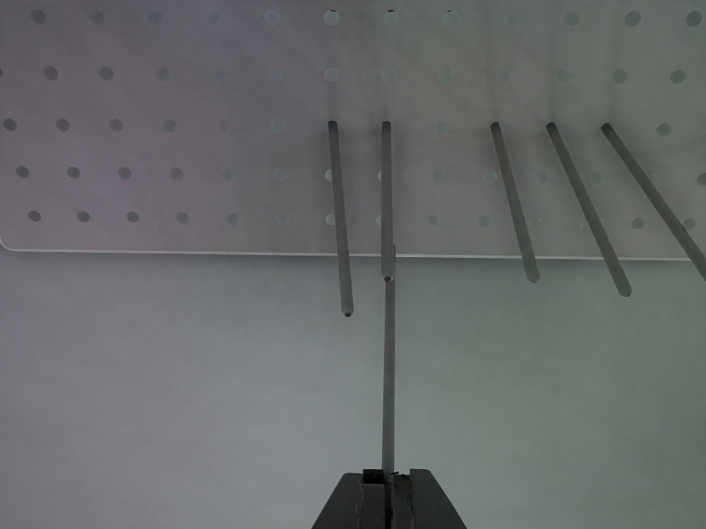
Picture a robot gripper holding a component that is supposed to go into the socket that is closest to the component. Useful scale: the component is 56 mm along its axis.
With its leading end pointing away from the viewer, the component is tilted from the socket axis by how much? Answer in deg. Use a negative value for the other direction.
-8
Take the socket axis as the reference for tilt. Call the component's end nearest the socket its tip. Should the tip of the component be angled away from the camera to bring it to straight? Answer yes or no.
yes
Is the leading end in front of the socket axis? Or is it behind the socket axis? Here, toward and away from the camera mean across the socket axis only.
In front
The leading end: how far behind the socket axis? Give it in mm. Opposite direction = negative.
-2.3
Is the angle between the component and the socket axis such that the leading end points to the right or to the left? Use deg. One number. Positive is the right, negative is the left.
1
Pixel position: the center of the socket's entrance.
x=382, y=220
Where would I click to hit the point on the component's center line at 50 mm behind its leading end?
x=387, y=496
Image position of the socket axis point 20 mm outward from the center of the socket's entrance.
x=382, y=279
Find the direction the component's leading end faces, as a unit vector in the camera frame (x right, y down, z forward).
[0.05, -0.67, 0.74]
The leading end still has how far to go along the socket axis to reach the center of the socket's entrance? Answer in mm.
12.6 mm
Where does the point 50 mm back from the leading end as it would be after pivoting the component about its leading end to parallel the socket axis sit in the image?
x=394, y=464
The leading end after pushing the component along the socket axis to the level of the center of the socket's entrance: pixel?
x=390, y=209
